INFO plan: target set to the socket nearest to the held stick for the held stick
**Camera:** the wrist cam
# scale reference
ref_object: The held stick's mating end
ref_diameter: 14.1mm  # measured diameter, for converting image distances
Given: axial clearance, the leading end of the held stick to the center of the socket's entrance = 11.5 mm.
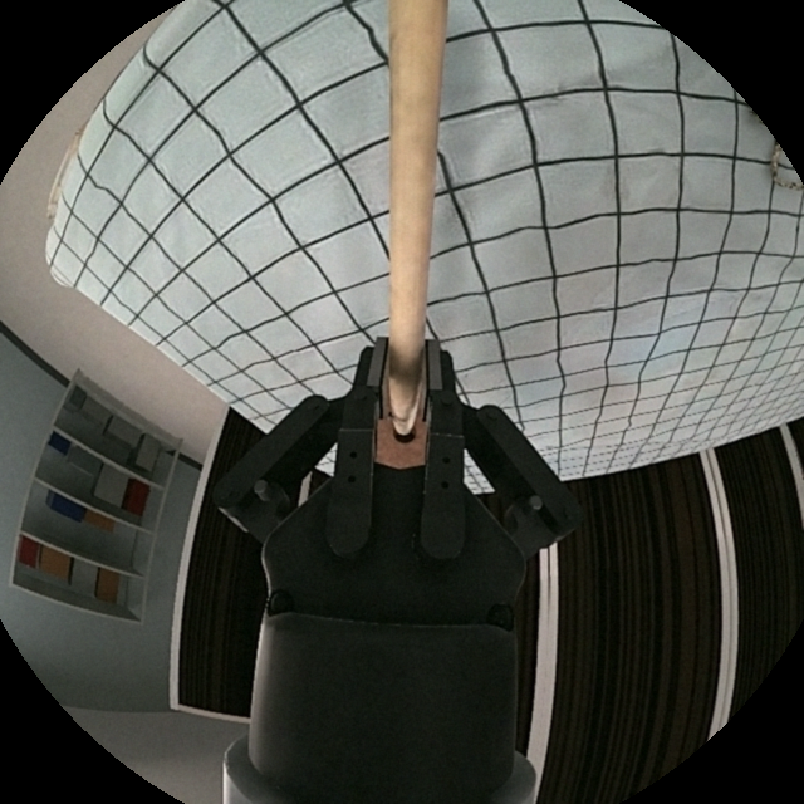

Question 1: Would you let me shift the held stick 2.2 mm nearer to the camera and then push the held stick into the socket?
Not yet. That move goes the wrong way. Tilt the held stick's back end 4 degrees nearer to the camera, pivoting on its leading end. Shift the held stick 2.2 mm further from the camera. Then guide it straight in.
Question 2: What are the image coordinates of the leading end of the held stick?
(403, 428)
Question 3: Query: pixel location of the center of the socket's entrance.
(404, 432)
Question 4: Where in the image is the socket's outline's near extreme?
(404, 443)
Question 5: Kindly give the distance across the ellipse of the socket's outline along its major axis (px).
24
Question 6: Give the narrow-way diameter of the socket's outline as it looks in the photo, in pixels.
21
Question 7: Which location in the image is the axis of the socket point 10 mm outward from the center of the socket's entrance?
(404, 426)
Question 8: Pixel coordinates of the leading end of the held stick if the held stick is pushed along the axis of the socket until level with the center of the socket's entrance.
(403, 435)
